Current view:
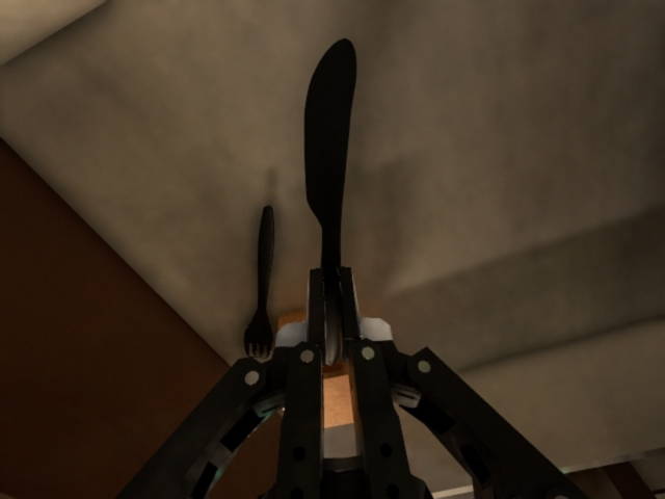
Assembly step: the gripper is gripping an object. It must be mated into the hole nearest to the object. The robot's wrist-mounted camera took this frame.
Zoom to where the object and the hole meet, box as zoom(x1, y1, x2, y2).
zoom(260, 300, 370, 410)
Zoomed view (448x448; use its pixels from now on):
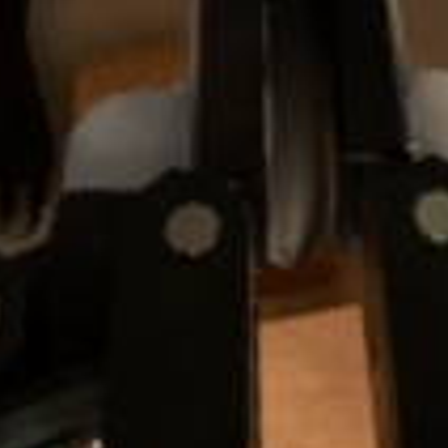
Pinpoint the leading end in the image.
[286, 259]
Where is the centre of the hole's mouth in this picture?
[287, 279]
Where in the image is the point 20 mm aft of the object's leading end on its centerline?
[285, 168]
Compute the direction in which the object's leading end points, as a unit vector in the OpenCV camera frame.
[0.00, 0.83, 0.56]
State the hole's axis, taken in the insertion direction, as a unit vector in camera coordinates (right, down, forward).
[0.22, 0.81, 0.55]
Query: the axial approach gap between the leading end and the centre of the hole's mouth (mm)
3.6 mm
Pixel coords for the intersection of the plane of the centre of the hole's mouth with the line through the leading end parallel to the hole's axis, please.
[291, 274]
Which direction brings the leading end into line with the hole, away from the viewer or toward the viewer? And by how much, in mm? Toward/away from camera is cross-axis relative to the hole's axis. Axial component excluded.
Toward, 0.4 mm
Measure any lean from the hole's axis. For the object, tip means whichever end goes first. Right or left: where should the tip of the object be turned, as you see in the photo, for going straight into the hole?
right
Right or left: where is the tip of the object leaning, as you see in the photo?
left
